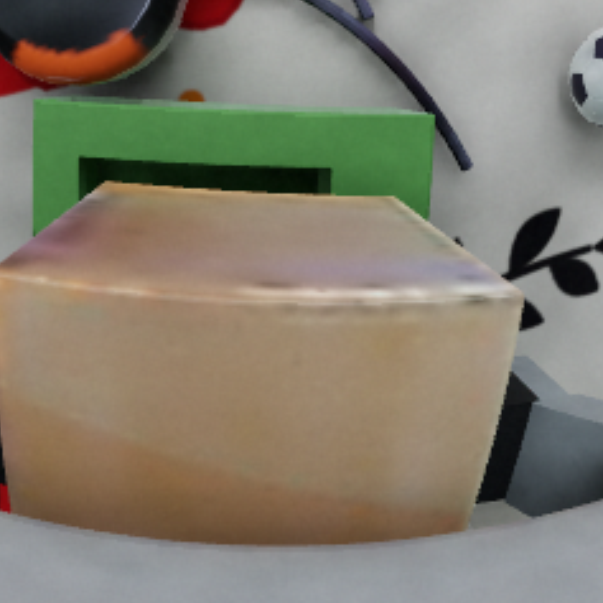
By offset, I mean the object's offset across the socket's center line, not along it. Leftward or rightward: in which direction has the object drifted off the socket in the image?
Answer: Rightward
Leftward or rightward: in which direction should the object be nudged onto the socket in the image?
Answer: Leftward
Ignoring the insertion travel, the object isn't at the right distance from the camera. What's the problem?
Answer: It's too close to the camera.
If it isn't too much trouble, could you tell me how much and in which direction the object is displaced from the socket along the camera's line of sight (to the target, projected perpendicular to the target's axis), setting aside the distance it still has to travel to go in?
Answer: 1.1 mm toward the camera
